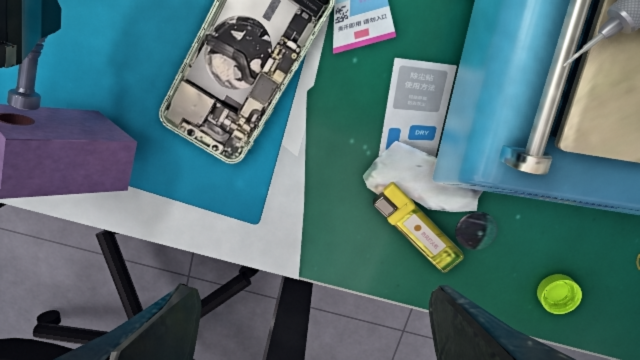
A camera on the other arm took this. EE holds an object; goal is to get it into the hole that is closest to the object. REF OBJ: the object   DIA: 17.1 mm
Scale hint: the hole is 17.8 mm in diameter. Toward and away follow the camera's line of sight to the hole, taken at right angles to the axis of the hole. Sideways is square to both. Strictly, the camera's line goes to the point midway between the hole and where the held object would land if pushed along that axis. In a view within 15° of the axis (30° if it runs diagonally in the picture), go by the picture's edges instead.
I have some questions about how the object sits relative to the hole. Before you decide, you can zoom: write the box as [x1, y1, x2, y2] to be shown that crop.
[0, 30, 120, 150]
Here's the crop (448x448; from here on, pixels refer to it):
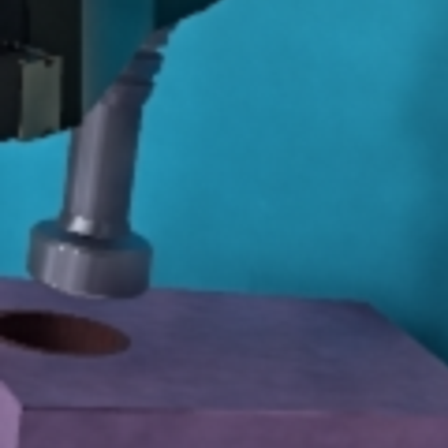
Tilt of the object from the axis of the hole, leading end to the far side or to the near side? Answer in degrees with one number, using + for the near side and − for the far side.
0
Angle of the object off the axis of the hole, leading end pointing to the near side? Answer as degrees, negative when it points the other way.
0
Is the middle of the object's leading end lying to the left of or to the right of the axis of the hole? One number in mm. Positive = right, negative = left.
4
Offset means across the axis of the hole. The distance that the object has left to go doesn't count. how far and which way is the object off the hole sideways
4 mm right
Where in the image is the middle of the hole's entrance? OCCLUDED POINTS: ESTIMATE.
(54, 332)
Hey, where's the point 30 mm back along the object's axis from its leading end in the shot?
(108, 104)
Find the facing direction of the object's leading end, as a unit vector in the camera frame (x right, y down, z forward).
[-0.31, 0.90, 0.31]
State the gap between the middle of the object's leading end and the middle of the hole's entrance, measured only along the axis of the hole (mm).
9 mm
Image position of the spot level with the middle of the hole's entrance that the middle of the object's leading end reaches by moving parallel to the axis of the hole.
(81, 336)
